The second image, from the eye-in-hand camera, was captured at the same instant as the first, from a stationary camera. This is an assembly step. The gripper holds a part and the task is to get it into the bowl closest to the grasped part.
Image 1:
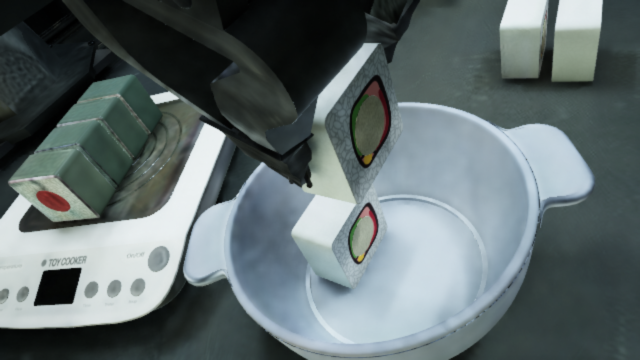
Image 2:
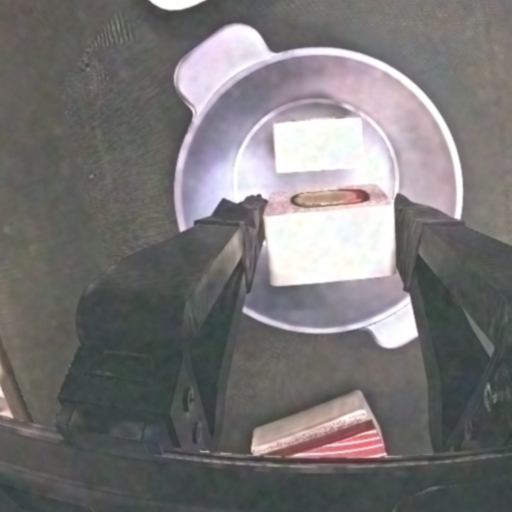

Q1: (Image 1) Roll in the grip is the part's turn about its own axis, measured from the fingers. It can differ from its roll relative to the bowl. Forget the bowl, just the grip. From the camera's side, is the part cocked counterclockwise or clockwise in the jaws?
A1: counterclockwise
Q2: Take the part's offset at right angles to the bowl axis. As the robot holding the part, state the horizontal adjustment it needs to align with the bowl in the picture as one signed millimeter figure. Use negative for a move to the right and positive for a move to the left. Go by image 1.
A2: +1.7 mm
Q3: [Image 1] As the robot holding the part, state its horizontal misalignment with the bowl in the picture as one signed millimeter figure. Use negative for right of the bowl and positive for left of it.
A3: -1.7 mm
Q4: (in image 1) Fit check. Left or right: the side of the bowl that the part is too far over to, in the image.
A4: Right
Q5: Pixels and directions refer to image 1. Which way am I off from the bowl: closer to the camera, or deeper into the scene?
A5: Closer to the camera.
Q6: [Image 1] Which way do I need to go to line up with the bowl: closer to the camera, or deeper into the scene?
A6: Deeper into the scene.
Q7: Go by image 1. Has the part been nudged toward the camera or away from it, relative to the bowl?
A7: Toward it
